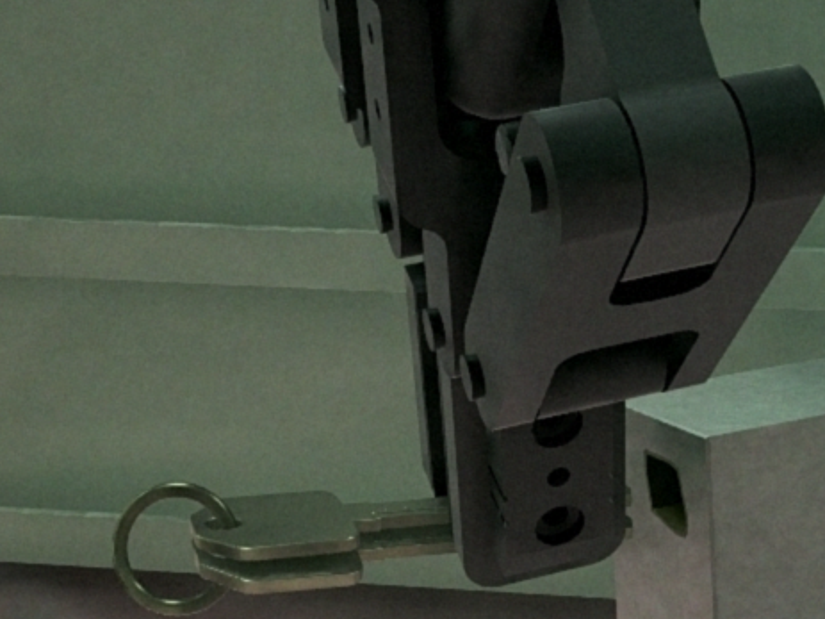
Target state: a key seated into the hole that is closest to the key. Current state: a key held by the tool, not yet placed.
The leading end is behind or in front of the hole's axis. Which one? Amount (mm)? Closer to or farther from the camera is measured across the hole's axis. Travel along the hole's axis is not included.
2 mm behind

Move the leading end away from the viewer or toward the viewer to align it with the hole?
Toward

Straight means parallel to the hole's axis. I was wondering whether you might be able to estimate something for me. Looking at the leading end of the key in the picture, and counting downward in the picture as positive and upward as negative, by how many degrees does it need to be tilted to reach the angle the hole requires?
-6°

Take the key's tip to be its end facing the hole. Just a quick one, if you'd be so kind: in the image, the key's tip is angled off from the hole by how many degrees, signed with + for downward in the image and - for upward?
+6°

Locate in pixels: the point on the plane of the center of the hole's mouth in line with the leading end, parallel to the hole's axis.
(660, 503)

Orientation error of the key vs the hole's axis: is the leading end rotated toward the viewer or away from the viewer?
Toward

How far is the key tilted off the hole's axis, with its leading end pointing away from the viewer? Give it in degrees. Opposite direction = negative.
-6

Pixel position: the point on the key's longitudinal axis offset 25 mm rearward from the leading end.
(457, 524)

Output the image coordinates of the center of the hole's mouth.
(665, 493)

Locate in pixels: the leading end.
(632, 509)

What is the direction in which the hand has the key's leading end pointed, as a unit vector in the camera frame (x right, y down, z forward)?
[0.95, -0.04, 0.31]
